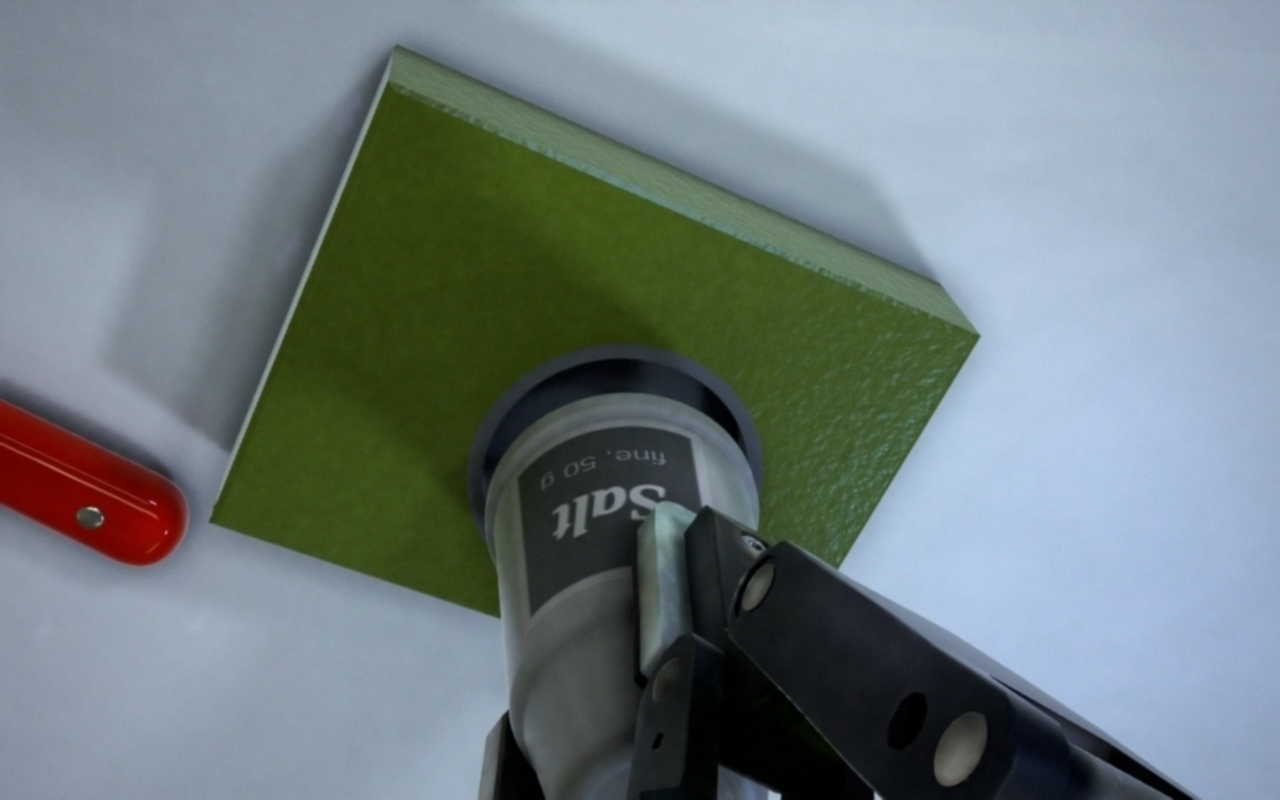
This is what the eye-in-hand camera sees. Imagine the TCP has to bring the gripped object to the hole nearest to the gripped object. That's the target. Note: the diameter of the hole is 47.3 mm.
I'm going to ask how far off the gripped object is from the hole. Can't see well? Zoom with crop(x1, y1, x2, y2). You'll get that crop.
crop(330, 270, 830, 770)
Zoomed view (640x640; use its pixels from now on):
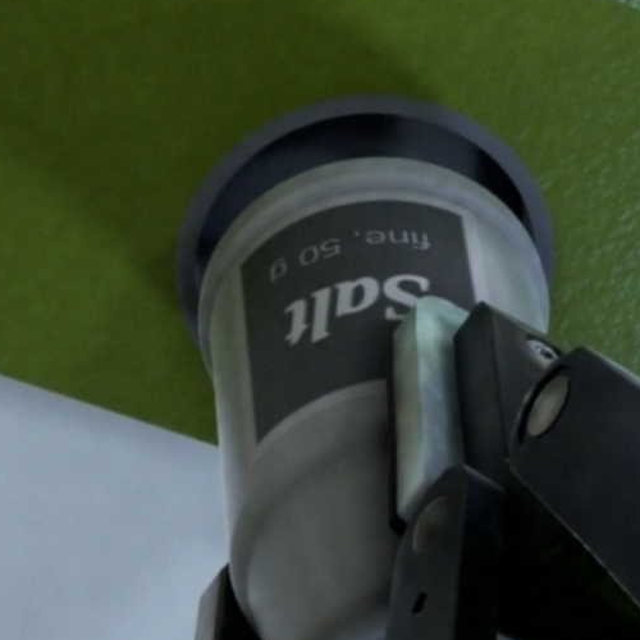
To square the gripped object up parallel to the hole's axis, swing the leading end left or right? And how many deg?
1° left
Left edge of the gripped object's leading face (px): (202, 333)
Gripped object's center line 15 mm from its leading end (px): (381, 370)
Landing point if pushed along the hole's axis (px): (365, 262)
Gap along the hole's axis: 11 mm
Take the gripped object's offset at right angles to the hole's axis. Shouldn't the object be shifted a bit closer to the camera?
No
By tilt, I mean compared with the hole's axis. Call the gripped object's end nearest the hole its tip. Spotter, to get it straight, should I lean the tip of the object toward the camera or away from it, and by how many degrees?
Away from the camera, 2°
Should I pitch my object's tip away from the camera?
Yes.
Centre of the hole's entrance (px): (366, 268)
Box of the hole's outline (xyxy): [195, 113, 535, 411]
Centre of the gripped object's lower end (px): (372, 305)
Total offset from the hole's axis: 1 mm
